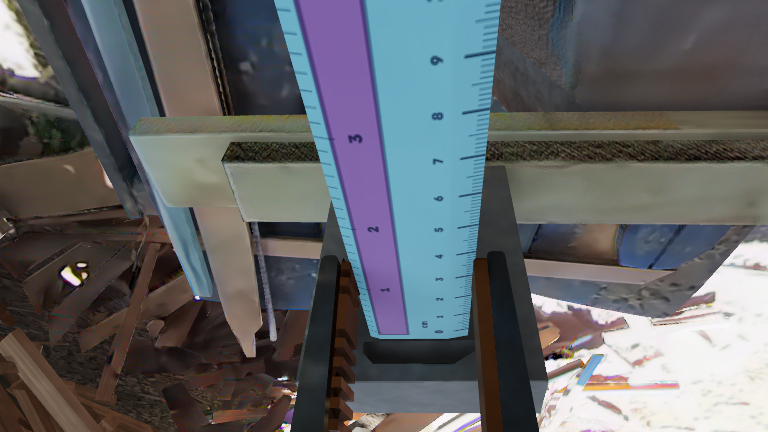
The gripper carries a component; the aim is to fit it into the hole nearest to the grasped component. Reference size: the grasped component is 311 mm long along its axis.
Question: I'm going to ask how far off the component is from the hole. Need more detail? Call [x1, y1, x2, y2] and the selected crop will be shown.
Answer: [280, 42, 670, 432]
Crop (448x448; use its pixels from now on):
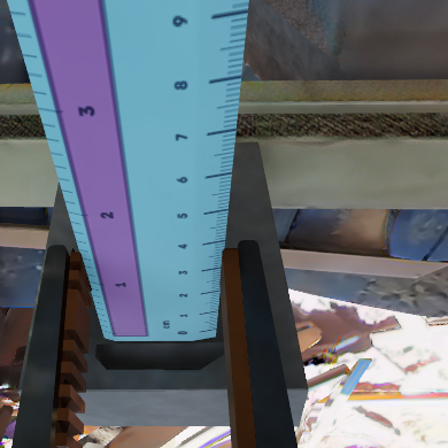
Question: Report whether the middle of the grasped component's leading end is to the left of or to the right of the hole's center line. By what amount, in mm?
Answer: Right, 0.4 mm
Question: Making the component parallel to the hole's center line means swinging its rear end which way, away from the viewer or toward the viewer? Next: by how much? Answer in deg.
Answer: Away, 7.6 degrees
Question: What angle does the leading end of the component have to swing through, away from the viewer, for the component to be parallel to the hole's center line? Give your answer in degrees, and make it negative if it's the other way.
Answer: -7.6
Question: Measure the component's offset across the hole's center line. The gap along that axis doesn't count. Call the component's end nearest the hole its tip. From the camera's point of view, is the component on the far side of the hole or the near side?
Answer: The far side
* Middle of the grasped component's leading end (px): (159, 337)
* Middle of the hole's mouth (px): (160, 356)
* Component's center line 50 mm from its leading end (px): (148, 228)
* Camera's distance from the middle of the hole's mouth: 15.0 cm
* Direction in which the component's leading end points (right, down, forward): [0.10, 0.61, 0.78]
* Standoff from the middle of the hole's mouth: 5.2 mm
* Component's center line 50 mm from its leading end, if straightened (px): (142, 202)
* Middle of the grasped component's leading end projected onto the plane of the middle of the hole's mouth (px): (160, 348)
